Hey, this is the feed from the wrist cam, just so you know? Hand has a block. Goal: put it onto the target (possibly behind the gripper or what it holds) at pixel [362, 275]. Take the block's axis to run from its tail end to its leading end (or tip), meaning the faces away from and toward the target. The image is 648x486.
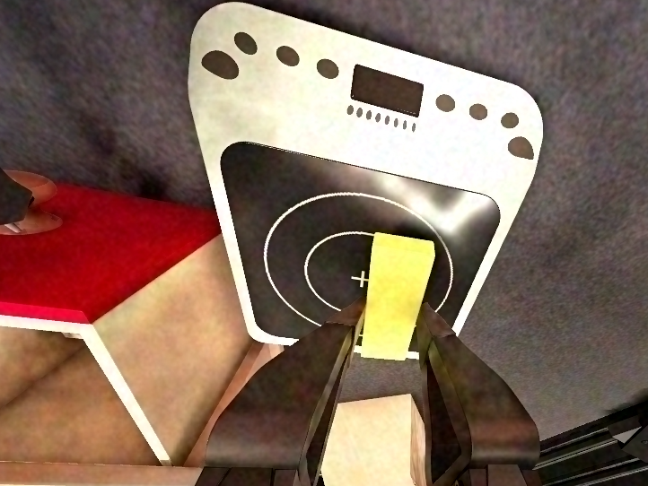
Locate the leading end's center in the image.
(393, 298)

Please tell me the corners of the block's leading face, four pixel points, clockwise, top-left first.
(375, 231), (434, 240), (405, 344), (363, 340)

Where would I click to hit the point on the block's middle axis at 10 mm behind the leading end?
(391, 312)

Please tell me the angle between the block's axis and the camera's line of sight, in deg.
45

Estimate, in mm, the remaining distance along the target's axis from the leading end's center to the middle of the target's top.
14.9 mm

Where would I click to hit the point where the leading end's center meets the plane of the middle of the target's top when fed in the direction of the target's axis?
(394, 280)

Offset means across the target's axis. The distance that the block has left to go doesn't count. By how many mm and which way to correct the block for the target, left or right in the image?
18.0 mm left

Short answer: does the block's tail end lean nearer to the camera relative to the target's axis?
No

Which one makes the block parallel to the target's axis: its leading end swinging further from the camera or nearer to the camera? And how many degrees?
2° further
